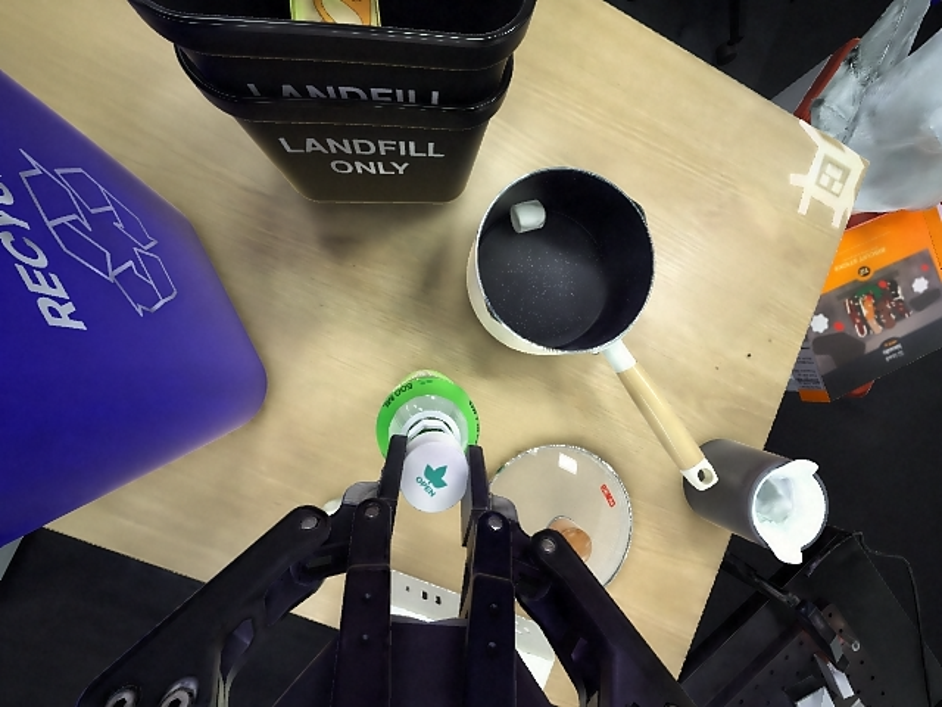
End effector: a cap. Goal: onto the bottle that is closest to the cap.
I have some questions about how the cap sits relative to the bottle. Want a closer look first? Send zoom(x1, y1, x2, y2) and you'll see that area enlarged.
zoom(360, 400, 510, 550)
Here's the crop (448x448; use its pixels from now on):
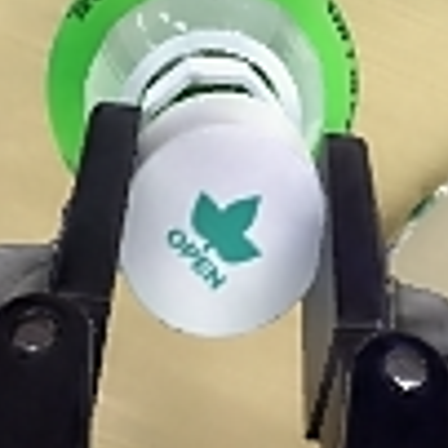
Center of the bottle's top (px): (212, 148)
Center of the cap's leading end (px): (219, 187)
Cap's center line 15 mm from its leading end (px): (222, 217)
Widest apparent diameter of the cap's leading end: 196 px
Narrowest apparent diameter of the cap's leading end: 187 px
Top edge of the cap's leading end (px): (219, 91)
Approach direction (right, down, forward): [-0.13, 0.02, 0.99]
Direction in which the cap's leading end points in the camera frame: [-0.13, 0.02, 0.99]
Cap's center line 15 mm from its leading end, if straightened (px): (222, 216)
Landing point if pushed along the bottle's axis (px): (219, 183)
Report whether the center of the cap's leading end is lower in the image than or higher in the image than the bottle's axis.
Lower
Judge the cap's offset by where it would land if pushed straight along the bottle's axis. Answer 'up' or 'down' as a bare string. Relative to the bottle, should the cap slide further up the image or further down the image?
up
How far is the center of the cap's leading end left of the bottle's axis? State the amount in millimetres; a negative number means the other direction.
-1.0
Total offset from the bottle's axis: 5.7 mm
